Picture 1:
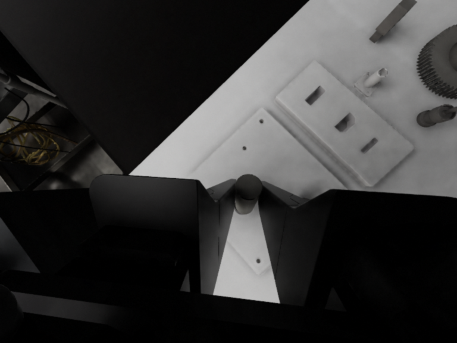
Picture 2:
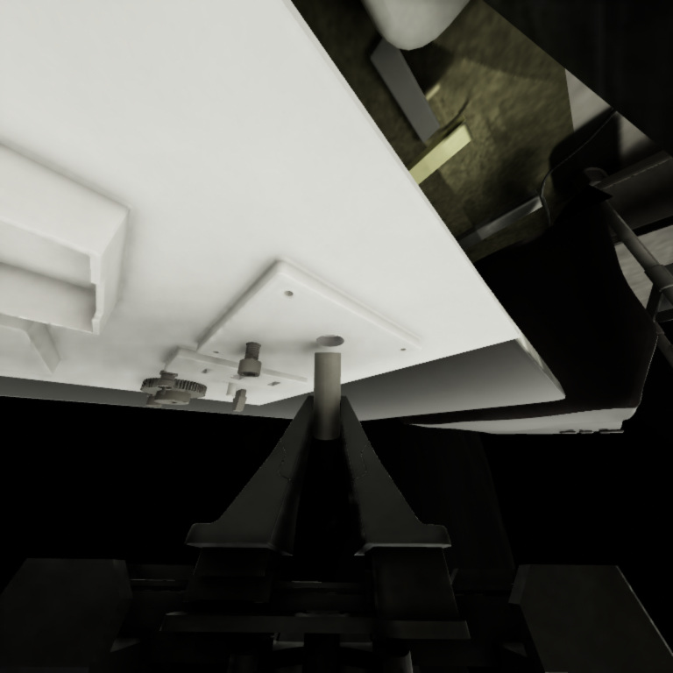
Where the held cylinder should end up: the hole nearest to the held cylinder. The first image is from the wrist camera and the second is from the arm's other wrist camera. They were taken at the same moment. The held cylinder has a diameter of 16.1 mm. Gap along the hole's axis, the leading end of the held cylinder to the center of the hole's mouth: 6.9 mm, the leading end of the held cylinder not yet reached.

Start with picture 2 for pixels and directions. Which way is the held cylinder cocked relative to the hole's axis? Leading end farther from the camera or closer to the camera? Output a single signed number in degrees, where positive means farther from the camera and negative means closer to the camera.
-22
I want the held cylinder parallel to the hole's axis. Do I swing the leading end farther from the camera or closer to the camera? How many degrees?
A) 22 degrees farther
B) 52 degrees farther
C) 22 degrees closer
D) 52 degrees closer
A
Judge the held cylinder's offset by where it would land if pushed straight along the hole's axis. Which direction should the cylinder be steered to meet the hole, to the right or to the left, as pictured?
It should be steered to the right.
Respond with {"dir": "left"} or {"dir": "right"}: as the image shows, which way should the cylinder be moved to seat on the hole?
{"dir": "right"}
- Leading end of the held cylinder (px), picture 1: (244, 205)
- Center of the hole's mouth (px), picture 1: (242, 205)
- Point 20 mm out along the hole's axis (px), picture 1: (242, 209)
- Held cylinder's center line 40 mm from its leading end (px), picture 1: (247, 191)
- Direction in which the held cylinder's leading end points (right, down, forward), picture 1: [0.05, 0.42, 0.91]
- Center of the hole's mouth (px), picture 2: (330, 341)
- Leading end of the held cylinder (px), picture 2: (327, 352)
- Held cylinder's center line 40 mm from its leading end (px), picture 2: (326, 419)
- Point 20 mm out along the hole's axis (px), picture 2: (329, 372)
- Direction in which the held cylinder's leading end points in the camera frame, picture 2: [0.01, -1.00, 0.08]
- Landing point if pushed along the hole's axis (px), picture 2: (327, 342)
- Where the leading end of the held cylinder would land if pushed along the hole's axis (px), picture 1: (244, 203)
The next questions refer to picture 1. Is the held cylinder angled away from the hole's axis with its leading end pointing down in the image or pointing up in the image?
Down
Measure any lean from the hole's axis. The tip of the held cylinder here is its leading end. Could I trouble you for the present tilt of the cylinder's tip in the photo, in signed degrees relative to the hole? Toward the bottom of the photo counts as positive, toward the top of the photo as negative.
+21°
